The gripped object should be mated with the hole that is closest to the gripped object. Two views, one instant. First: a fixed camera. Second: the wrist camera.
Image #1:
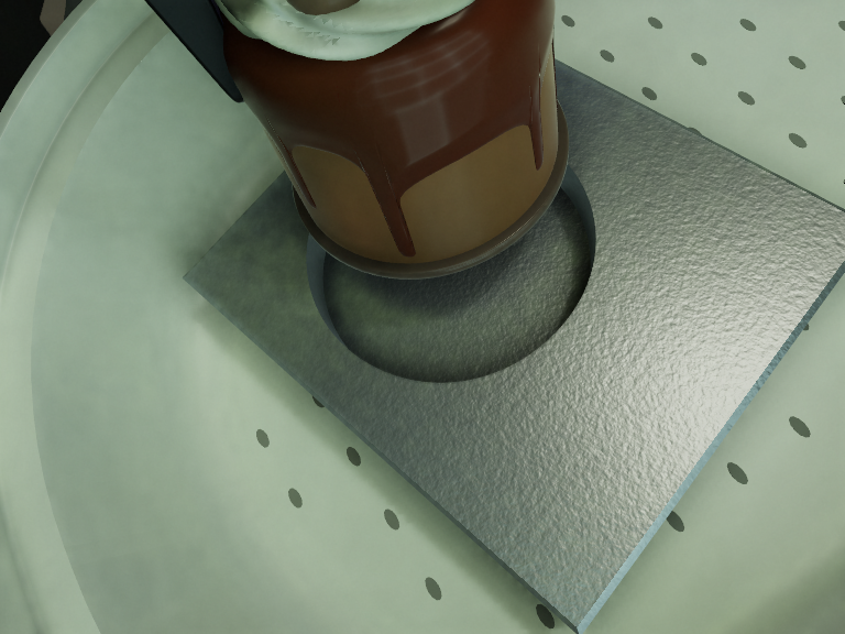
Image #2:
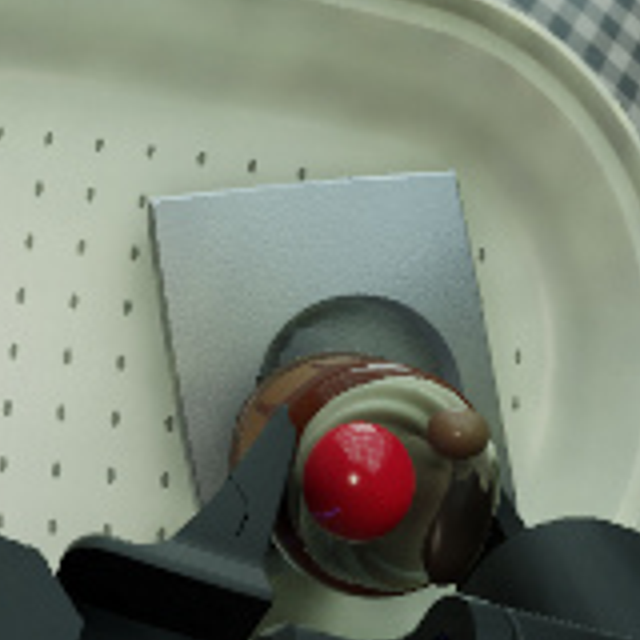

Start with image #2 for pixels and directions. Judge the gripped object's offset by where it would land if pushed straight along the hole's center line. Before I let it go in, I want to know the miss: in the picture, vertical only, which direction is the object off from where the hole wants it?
Down

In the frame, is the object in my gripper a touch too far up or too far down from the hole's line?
down

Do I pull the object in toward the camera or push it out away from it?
Push it out away from the camera, 9.3 mm.

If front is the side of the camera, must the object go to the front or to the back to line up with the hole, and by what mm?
To the back, 9.3 mm.

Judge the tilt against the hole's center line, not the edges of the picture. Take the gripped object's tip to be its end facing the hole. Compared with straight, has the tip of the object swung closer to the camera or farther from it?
farther
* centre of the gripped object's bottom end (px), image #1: [425, 158]
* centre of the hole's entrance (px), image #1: [444, 239]
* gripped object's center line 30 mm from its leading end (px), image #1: [394, 50]
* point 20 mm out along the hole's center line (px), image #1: [430, 190]
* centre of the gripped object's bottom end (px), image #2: [338, 460]
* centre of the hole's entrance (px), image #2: [364, 402]
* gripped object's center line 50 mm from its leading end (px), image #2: [394, 486]
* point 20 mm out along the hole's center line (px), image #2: [387, 398]
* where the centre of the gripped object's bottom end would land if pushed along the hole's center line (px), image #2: [335, 459]
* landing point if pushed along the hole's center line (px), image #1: [428, 168]

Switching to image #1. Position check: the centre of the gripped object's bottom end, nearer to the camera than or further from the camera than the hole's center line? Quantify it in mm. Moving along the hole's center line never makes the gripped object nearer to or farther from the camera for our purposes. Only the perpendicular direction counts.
further, 18.7 mm

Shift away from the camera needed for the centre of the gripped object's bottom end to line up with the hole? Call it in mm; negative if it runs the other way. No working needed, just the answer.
-18.7

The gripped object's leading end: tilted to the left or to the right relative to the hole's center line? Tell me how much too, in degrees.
right, 0.3°
